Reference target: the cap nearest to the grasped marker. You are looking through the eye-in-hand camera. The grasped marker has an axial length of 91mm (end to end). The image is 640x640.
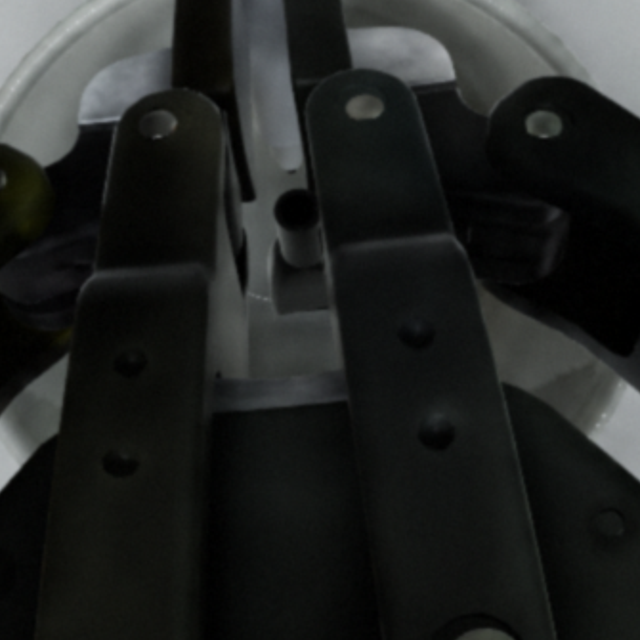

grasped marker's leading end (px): (292, 173)
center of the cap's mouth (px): (298, 209)
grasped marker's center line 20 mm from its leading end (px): (282, 110)
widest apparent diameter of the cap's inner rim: 36 px
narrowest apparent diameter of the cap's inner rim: 32 px
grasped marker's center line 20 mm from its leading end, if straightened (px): (283, 115)

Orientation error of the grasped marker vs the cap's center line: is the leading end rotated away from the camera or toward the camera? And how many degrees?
3° toward

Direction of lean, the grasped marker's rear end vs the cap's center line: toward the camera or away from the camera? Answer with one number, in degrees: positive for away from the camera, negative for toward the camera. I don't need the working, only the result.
3

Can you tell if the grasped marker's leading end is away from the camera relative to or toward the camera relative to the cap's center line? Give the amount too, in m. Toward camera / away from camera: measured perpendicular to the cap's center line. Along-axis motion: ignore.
0.0017 m toward

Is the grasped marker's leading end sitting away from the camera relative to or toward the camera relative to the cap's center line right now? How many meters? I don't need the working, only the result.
0.0017 m toward
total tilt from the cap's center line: 3°
